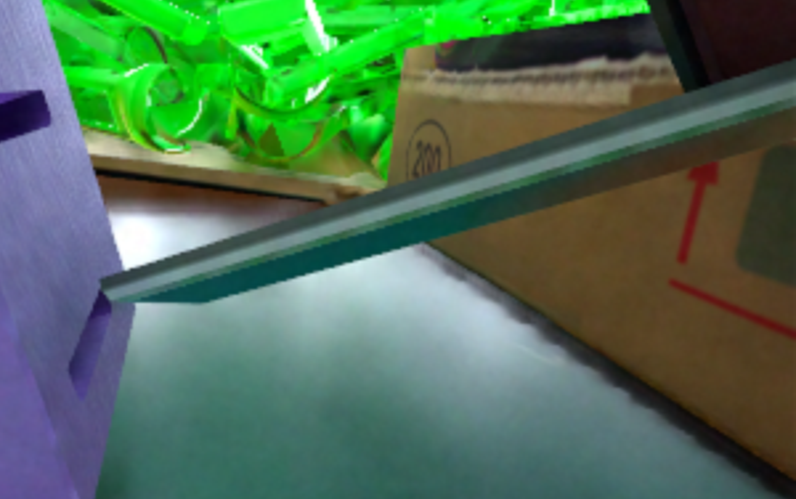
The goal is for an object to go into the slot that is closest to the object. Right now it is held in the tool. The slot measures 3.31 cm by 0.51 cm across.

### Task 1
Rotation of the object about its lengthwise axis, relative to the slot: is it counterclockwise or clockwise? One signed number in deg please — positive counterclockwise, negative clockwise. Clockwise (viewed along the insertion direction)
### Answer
-23
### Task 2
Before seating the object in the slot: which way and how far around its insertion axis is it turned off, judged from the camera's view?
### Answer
clockwise 23°
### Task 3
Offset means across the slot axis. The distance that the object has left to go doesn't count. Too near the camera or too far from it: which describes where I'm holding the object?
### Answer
Too near the camera.
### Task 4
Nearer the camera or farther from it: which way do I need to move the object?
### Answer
Farther from it.
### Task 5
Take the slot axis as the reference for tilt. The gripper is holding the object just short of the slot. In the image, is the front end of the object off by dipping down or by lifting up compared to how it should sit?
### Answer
down
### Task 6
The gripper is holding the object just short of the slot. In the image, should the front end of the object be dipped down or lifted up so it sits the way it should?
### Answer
up
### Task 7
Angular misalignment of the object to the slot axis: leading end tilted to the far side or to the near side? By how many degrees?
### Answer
12° to the far side
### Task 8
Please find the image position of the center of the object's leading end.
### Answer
(154, 295)
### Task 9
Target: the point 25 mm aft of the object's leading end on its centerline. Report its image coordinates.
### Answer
(357, 235)
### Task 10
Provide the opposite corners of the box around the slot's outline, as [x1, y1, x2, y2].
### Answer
[70, 279, 111, 398]
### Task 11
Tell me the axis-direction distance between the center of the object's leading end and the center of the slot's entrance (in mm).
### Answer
10
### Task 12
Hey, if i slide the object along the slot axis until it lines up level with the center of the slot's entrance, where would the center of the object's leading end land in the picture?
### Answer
(83, 313)
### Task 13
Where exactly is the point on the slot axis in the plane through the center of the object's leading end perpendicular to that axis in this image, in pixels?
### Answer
(163, 316)
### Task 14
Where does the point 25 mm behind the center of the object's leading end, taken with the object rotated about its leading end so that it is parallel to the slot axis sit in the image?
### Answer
(356, 243)
